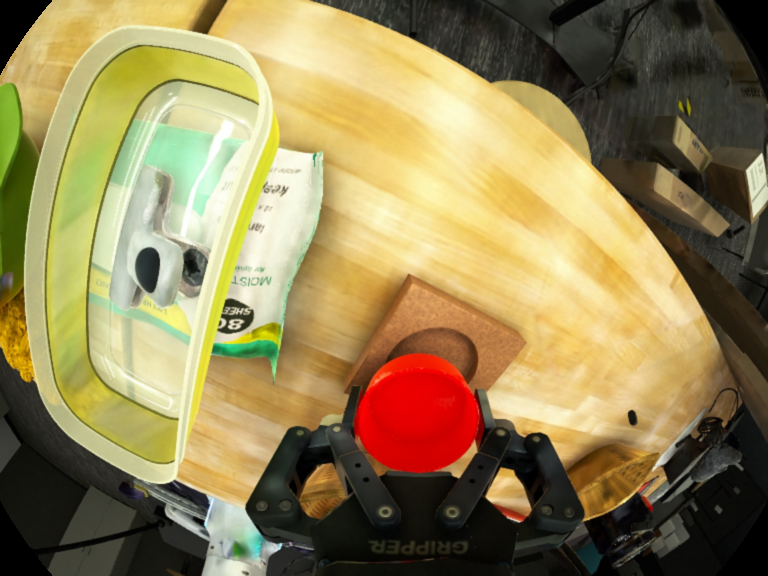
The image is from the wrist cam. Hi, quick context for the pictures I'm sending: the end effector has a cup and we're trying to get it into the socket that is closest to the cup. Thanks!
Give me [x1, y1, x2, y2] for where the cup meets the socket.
[280, 270, 480, 470]
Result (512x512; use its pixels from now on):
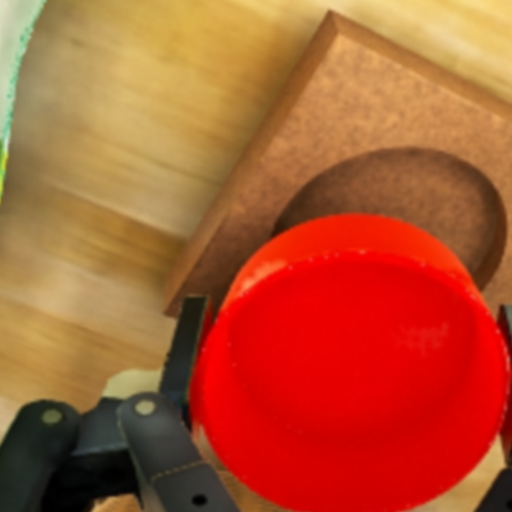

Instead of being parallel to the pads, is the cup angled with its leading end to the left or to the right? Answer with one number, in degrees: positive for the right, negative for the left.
-1

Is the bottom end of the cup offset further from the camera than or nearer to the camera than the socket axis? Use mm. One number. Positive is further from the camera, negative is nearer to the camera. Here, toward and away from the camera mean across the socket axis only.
0.5

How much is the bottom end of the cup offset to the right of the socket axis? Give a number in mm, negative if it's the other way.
-16.1

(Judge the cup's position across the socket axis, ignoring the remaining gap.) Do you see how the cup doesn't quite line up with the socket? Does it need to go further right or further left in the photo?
It needs to go further right.

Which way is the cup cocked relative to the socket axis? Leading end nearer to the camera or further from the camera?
further

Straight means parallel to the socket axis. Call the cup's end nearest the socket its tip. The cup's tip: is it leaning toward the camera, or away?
away

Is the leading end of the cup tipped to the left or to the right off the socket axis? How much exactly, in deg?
right, 3 degrees

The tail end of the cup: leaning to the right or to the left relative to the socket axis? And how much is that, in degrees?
left, 3 degrees

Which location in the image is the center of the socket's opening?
(390, 253)

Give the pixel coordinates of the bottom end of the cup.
(351, 335)

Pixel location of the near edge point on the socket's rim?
(367, 151)

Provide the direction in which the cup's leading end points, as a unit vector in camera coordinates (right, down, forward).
[0.09, -0.07, 0.99]

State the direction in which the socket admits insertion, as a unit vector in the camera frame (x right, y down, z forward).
[-0.05, -0.38, 0.92]

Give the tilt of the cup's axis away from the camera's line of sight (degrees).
25 degrees

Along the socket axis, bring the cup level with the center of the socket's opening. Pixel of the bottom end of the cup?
(338, 267)
